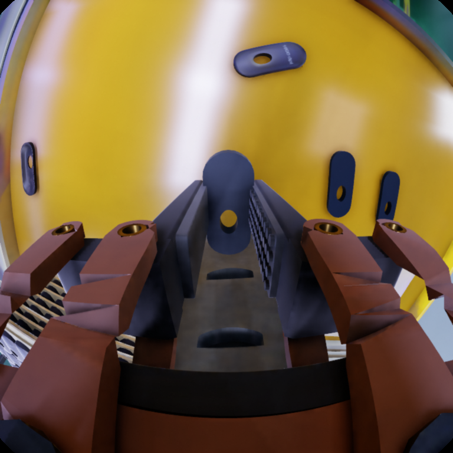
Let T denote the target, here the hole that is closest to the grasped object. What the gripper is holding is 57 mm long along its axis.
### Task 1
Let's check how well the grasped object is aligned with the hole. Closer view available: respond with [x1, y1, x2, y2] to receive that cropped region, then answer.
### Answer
[110, 90, 340, 320]
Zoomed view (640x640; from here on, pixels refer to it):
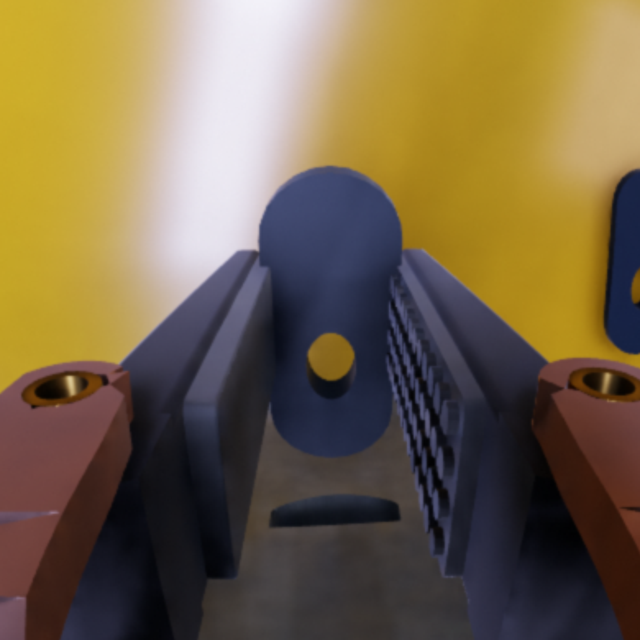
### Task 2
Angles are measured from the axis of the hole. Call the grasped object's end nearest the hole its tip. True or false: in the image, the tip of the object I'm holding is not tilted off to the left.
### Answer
False
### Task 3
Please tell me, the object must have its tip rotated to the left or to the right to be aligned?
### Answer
To the right.
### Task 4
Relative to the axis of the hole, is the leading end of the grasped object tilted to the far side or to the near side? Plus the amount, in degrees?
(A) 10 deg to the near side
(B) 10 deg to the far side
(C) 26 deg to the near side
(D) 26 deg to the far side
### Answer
B
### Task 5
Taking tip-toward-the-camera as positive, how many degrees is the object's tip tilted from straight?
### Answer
-10 degrees
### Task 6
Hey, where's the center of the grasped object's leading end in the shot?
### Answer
(331, 448)
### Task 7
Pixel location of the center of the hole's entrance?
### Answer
(334, 509)
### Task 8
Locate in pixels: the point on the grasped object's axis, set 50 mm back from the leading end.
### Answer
(330, 209)
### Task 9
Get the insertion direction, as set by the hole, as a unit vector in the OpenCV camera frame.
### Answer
[0.07, 0.91, 0.40]
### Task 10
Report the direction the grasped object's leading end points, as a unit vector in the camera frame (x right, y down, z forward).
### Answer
[0.01, 0.83, 0.55]
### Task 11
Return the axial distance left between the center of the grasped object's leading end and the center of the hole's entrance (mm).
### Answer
14 mm
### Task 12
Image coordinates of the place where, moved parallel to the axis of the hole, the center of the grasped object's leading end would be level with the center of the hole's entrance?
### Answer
(335, 504)
